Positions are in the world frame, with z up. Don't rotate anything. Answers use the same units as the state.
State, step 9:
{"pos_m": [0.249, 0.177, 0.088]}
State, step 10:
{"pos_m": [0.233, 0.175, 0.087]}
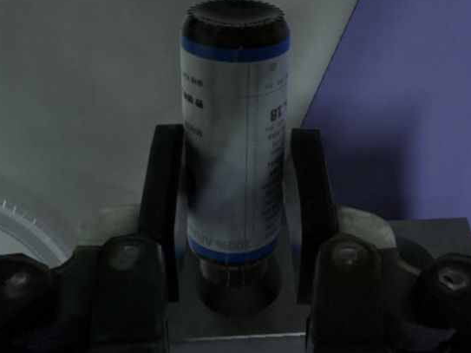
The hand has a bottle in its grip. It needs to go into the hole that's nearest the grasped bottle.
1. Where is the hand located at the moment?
[0.233, 0.175, 0.087]
